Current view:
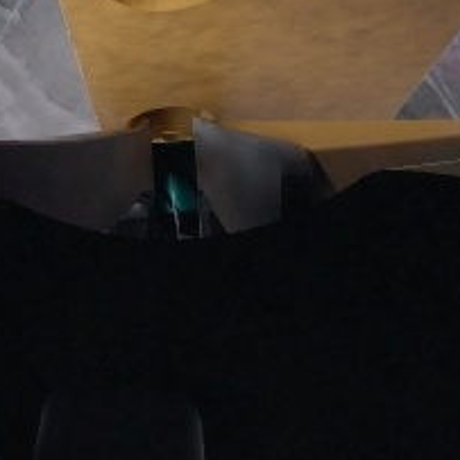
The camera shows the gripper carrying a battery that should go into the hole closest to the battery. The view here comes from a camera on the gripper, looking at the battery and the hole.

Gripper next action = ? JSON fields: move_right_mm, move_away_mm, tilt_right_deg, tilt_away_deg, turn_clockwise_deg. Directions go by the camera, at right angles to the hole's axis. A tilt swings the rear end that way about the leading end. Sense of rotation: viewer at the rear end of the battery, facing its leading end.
{"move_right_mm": -0.2, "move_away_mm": 0.6, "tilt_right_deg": 1, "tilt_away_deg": -27, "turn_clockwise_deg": 0}
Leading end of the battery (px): (171, 132)
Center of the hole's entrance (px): (170, 125)
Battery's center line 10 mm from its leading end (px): (176, 189)
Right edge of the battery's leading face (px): (200, 130)
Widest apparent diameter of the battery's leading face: 58 px
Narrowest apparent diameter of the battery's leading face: 4 px
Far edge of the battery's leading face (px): (171, 130)
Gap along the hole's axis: 2 mm
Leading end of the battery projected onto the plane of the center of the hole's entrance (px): (171, 124)
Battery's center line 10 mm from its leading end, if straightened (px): (177, 187)
